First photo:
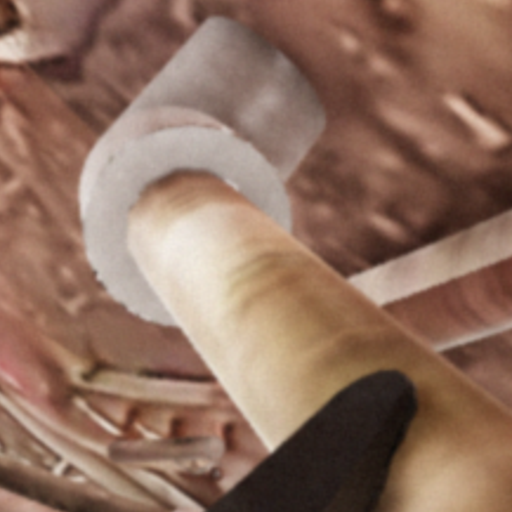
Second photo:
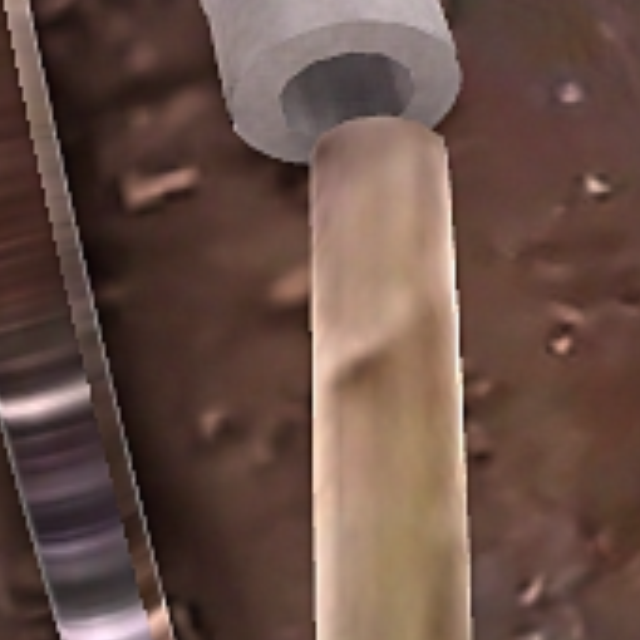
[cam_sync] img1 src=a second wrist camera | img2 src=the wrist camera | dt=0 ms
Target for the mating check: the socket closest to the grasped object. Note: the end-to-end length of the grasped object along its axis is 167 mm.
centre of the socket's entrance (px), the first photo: (189, 227)
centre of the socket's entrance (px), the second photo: (346, 97)
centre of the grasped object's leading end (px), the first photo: (187, 229)
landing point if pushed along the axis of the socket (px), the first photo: (179, 216)
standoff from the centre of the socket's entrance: 11.3 mm
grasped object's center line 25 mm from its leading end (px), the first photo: (234, 280)

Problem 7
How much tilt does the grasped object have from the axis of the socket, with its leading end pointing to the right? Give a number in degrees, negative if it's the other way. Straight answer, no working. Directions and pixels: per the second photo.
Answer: 10
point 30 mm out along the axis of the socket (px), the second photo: (391, 265)
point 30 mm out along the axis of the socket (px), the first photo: (212, 265)

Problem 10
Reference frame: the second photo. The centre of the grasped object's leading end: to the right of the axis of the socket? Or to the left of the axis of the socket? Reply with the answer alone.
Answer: right

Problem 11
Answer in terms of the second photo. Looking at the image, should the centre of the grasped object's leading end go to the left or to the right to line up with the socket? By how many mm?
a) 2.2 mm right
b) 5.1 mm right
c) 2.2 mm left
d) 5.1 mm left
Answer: c
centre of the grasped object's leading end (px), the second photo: (379, 154)
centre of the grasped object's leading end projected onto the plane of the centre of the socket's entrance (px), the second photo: (363, 95)
